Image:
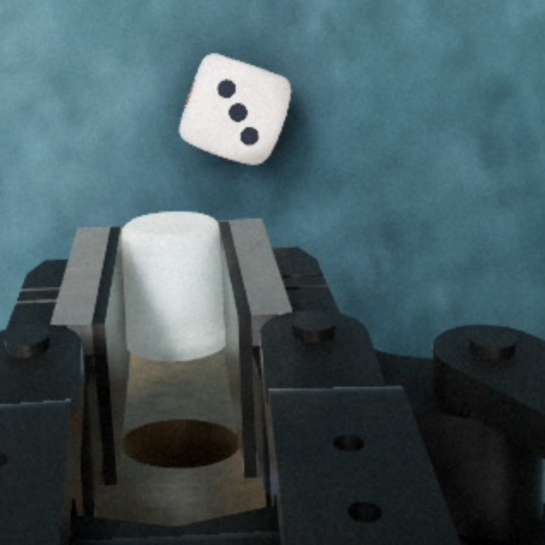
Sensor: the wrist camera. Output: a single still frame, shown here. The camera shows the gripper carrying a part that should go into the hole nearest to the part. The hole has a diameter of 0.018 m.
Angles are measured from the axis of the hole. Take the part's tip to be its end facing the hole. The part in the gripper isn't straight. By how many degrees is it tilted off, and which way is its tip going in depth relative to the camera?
5°, tip away from the camera

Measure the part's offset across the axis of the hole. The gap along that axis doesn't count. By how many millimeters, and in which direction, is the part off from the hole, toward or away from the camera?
4 mm away from the camera

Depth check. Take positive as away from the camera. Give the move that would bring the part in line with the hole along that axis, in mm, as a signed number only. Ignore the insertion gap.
-4

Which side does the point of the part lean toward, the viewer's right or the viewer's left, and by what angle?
The viewer's right, 2°

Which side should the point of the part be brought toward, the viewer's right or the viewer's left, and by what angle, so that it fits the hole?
The viewer's left, 2°
